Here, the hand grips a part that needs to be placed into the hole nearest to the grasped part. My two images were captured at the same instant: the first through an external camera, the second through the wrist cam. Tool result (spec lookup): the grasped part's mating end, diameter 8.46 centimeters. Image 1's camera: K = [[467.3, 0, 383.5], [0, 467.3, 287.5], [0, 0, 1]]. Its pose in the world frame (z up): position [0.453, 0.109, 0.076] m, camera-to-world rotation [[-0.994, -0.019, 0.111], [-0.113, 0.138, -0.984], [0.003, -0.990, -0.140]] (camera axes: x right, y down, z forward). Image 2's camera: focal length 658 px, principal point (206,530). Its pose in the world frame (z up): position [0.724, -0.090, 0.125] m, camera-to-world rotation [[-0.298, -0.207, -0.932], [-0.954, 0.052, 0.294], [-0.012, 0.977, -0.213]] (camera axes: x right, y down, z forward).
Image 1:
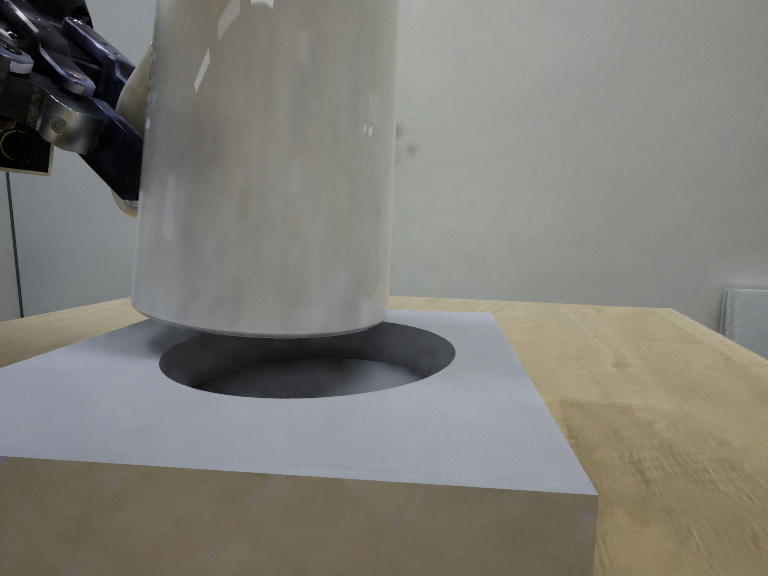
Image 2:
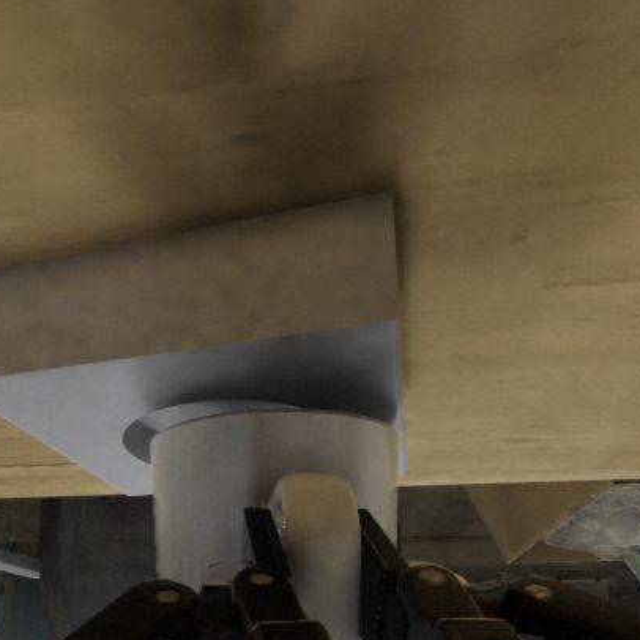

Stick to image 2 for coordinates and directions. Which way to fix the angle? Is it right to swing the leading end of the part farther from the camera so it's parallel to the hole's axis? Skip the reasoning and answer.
Yes
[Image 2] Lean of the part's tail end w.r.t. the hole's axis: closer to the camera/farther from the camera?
Farther
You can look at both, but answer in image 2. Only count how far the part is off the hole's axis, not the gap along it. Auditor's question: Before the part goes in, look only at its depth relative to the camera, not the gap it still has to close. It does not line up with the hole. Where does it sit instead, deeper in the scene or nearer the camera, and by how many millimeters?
Nearer the camera, 26.0 mm
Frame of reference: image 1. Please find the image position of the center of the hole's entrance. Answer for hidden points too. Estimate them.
(313,346)
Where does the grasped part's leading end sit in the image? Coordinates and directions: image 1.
(267,305)
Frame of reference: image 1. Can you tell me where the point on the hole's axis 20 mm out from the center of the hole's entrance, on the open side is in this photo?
(312,281)
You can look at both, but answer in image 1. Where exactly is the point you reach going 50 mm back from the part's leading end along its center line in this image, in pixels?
(276,158)
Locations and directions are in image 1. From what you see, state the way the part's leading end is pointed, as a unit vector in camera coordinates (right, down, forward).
[-0.10, 0.98, 0.16]
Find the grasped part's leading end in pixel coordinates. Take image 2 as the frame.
(272,443)
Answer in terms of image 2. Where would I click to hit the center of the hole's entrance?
(232,445)
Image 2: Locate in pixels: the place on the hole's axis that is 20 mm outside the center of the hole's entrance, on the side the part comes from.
(232,495)
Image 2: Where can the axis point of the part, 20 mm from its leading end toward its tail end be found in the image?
(273,500)
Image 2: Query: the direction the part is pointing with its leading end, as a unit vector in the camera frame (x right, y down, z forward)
[-0.01, -0.99, 0.11]
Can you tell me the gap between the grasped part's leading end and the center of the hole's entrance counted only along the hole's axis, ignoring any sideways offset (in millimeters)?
8.8 mm
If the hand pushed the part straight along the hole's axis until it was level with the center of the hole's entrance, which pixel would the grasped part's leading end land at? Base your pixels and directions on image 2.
(272,419)
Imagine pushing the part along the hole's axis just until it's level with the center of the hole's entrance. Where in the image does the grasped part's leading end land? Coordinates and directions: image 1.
(268,329)
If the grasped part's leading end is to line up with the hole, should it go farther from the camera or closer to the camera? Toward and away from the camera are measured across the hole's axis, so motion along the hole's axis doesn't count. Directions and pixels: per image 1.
Closer
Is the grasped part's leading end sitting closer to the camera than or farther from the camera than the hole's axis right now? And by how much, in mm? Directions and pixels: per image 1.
Farther, 26.0 mm
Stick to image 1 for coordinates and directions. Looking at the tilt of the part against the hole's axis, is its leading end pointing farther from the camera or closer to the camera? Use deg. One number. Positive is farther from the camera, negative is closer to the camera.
+2.5
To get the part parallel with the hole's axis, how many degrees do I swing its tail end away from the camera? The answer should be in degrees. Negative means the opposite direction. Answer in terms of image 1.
+2.5
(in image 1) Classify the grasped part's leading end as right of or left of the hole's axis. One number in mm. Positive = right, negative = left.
-14.5
